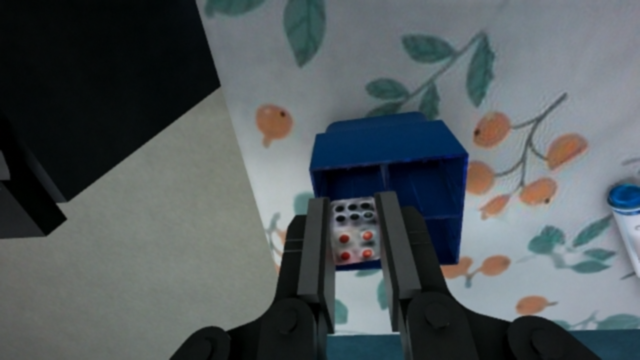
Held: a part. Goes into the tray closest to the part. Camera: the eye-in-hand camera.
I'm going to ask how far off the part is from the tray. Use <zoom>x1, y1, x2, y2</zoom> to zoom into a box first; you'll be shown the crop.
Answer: <zoom>270, 100, 450, 280</zoom>
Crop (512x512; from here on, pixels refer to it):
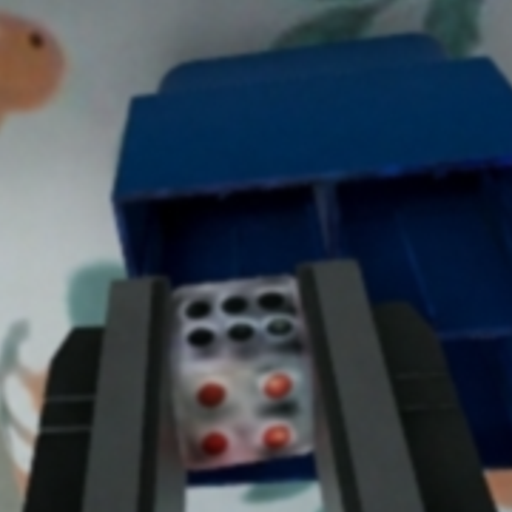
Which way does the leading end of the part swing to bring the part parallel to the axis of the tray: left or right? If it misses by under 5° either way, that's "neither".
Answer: neither
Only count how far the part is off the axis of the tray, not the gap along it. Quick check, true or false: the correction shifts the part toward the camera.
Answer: False
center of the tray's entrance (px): (233, 275)
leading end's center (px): (237, 328)
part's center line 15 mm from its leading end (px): (242, 412)
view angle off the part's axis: 40°
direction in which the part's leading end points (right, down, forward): [0.06, -0.54, 0.84]
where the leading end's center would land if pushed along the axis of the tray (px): (234, 250)
